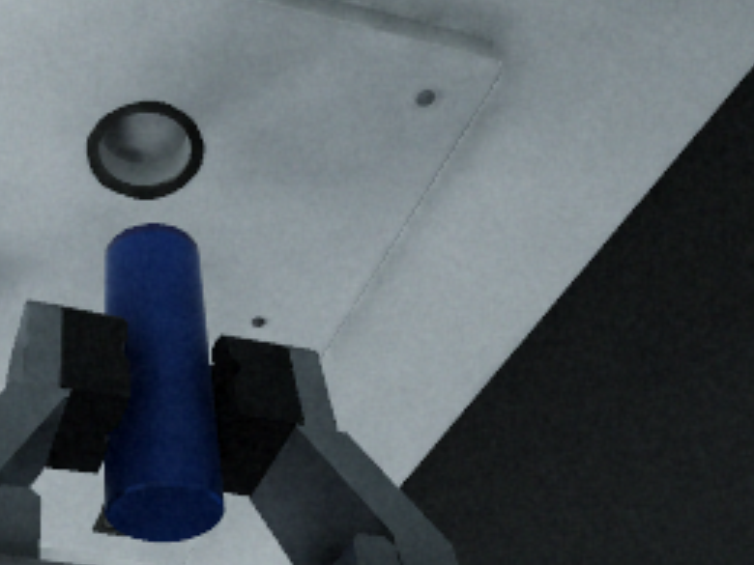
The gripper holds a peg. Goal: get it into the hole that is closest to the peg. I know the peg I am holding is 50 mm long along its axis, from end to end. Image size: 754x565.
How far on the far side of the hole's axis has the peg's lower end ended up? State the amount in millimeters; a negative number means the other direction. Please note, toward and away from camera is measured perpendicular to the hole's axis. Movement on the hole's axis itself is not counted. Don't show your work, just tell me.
5.0

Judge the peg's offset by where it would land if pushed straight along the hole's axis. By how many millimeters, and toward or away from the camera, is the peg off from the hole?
5.0 mm away from the camera.

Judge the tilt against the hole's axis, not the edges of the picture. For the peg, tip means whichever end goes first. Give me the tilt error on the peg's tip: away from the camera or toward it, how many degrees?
Toward the camera, 3°
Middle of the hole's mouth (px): (145, 151)
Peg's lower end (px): (151, 255)
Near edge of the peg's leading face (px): (150, 221)
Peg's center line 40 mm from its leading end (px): (161, 454)
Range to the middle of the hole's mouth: 17.5 cm
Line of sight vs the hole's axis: 36°
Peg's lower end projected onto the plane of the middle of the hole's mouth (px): (148, 173)
